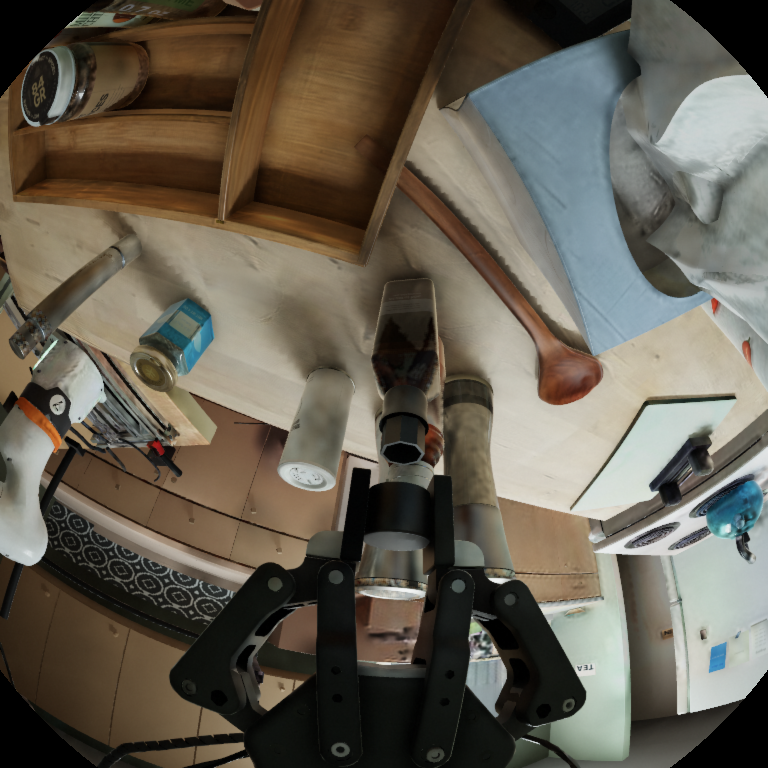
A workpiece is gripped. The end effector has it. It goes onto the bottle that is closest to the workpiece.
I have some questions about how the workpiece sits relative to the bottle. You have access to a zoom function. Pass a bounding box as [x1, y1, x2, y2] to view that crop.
[300, 330, 510, 540]
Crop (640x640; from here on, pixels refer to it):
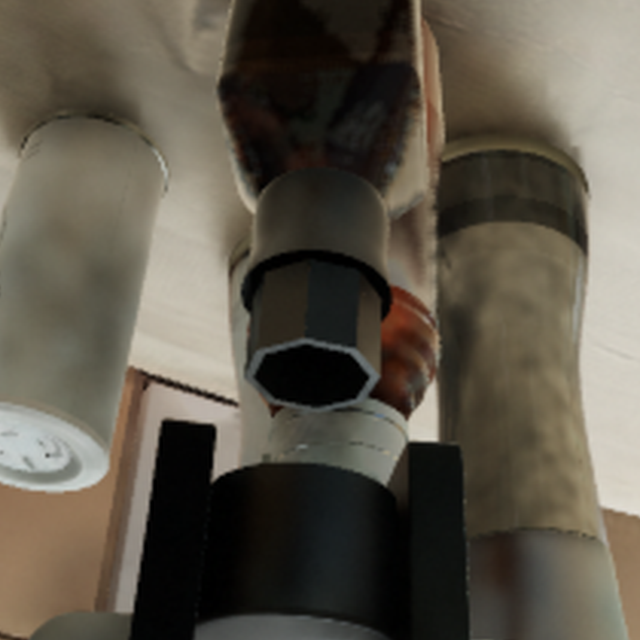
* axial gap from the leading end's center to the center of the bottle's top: 28 mm
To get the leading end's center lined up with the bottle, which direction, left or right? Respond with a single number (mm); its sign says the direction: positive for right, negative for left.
0
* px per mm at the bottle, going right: 6.3
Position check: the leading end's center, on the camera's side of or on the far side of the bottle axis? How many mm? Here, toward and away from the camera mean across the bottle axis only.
12 mm to the camera's side
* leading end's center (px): (301, 505)
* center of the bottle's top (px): (310, 377)
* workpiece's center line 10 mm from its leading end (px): (296, 573)
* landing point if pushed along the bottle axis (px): (314, 334)
